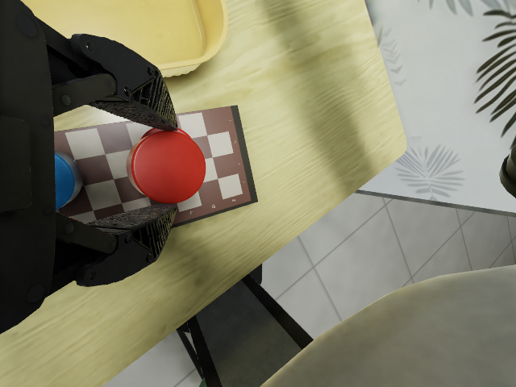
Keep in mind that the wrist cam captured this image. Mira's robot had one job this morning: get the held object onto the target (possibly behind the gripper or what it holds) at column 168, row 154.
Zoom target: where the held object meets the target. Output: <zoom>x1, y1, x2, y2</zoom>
<zoom>80, 120, 230, 270</zoom>
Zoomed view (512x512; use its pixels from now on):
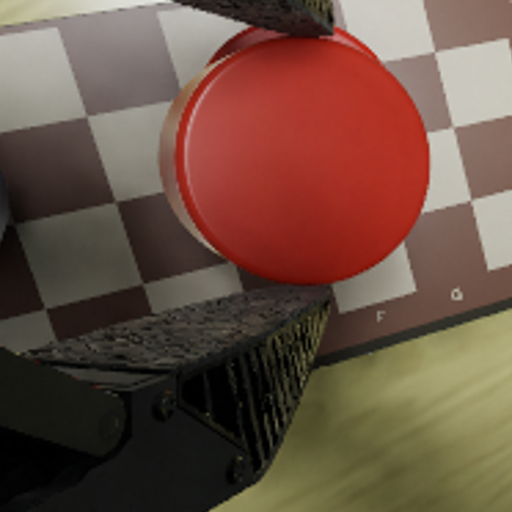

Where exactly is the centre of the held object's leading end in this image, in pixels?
(277, 160)

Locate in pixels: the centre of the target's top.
(303, 118)

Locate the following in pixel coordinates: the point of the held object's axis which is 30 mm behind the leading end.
(306, 162)

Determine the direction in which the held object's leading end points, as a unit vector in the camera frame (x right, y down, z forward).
[-0.54, -0.10, 0.84]

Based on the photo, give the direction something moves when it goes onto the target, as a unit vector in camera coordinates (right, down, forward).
[-0.42, -0.12, 0.90]

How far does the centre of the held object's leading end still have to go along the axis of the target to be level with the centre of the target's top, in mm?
Can't tell exactly from nearly end-on: about 0 to 24 mm. A side view would help.

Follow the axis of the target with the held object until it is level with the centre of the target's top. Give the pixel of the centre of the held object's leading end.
(271, 158)

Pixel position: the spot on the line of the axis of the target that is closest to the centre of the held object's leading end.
(311, 117)

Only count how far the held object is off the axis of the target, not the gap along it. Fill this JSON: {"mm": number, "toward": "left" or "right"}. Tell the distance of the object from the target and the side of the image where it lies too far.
{"mm": 8.7, "toward": "left"}

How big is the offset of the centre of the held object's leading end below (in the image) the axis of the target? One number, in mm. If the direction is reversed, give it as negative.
10.8

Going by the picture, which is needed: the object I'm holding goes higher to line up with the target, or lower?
higher
